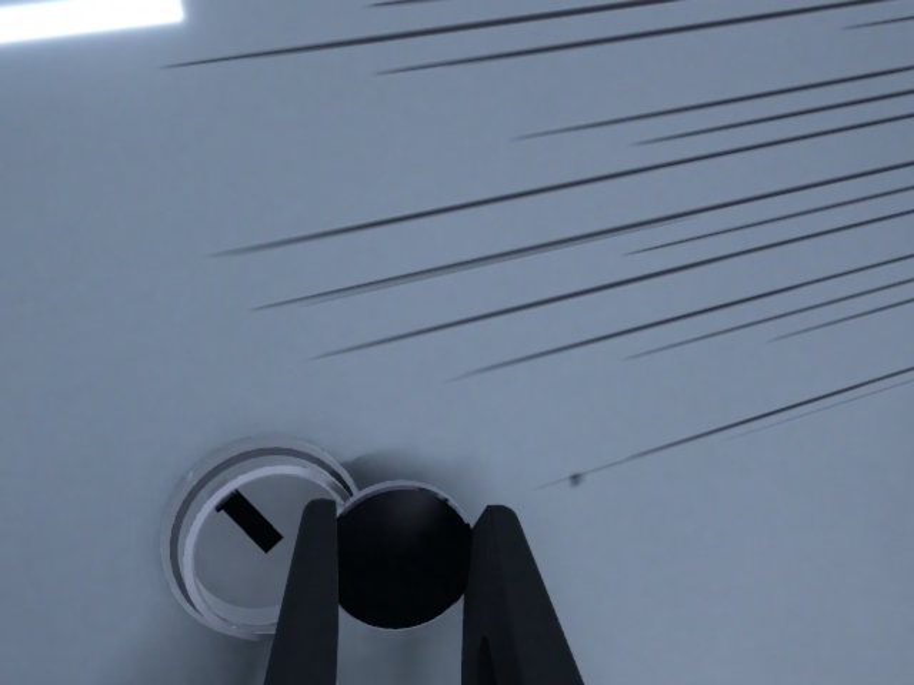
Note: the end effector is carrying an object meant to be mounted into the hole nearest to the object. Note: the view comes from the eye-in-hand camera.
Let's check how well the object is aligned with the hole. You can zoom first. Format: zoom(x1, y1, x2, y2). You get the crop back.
zoom(40, 125, 600, 685)
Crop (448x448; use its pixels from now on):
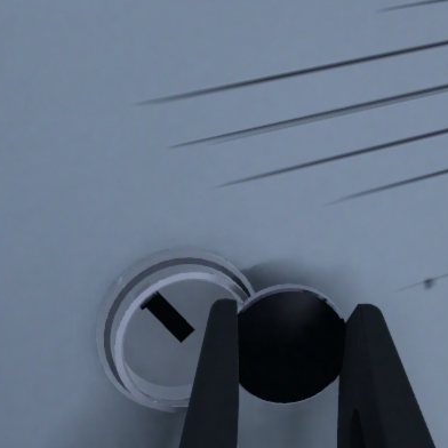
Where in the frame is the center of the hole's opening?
(189, 343)
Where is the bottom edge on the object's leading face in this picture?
(286, 396)
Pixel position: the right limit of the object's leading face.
(345, 336)
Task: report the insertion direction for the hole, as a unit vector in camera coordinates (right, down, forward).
[-0.38, -0.16, 0.91]
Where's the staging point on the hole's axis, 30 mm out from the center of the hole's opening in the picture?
(235, 418)
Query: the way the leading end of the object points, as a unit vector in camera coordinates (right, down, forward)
[-0.17, -0.21, 0.96]
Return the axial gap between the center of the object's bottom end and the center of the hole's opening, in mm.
13.6
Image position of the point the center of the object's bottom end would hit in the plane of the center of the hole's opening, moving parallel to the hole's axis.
(261, 313)
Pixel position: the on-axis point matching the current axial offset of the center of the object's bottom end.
(208, 373)
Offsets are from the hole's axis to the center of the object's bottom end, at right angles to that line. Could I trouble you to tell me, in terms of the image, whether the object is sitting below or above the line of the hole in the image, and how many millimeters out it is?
Above, 3.6 mm
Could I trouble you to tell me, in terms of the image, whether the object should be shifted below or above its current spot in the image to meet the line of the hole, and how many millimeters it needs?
Below, 3.6 mm
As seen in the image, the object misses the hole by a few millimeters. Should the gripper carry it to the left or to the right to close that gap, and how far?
To the left, 13.0 mm
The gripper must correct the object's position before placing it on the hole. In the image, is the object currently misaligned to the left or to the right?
To the right
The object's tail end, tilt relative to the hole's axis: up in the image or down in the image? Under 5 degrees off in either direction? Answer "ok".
ok
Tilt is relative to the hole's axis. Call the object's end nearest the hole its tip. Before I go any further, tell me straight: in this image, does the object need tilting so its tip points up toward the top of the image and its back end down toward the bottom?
No
